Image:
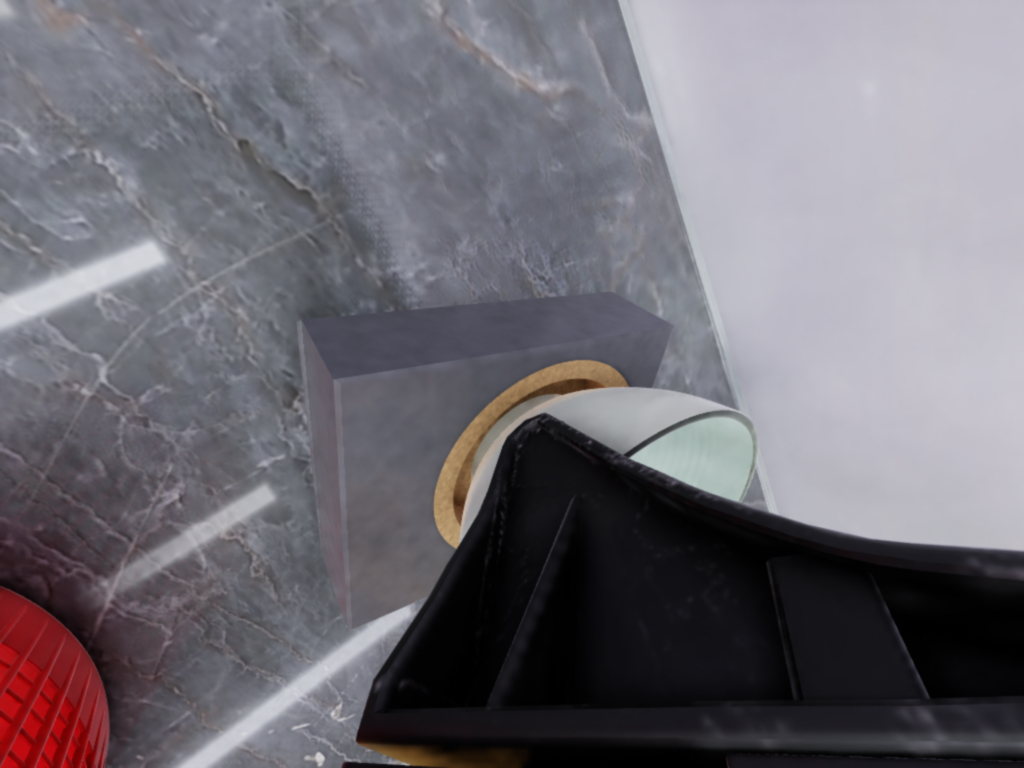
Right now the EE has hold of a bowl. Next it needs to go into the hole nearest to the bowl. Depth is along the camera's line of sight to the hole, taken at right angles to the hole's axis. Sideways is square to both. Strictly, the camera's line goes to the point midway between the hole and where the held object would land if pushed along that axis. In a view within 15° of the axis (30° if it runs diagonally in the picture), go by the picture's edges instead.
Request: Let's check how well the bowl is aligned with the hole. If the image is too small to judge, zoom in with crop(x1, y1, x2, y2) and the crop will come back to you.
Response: crop(350, 210, 700, 560)
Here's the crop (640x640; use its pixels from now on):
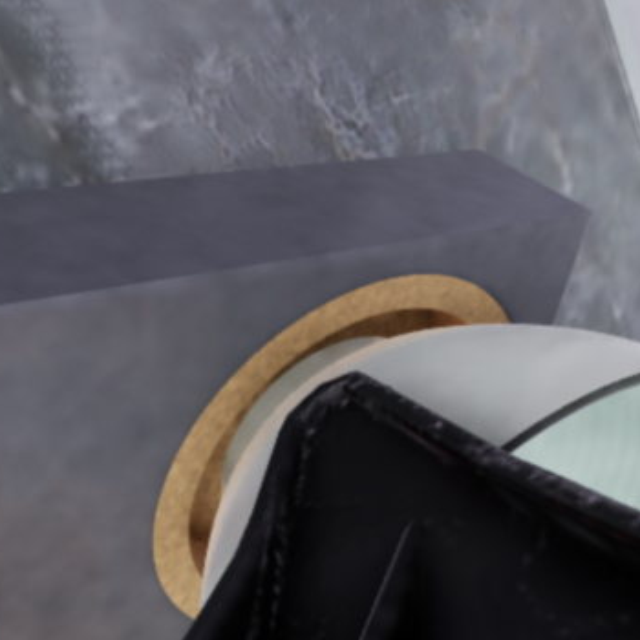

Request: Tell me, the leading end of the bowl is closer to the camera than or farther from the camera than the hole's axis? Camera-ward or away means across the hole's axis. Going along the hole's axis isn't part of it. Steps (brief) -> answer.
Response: Leading end at (328, 441), hole at (353, 466)
Gap along the axis ≈ 2.1 mm
Pushed straight in, it lands at (323, 436)
Its miss has a component of 42.5 px closer to the camera
Scale that way ≈ 2.52 px/mm
Offset = 42.5 / 2.52 = 16.9 mm
So: Closer

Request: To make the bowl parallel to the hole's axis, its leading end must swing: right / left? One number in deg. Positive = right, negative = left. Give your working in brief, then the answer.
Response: Leading end at (328, 441)
10 mm back along its center line: (355, 469)
If it were straight, that would be at (354, 469)
The difference has a component of 0.3 px right
At about 4.7 px/mm, that's 0.3 / 4.7 = 0.1 mm
Its back end leans asin(0.1 / 10) = 1° that way, so its leading end points left
So: 1

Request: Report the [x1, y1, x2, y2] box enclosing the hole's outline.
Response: [188, 308, 492, 605]

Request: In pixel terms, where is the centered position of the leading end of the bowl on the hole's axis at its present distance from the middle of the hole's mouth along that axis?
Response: (358, 472)
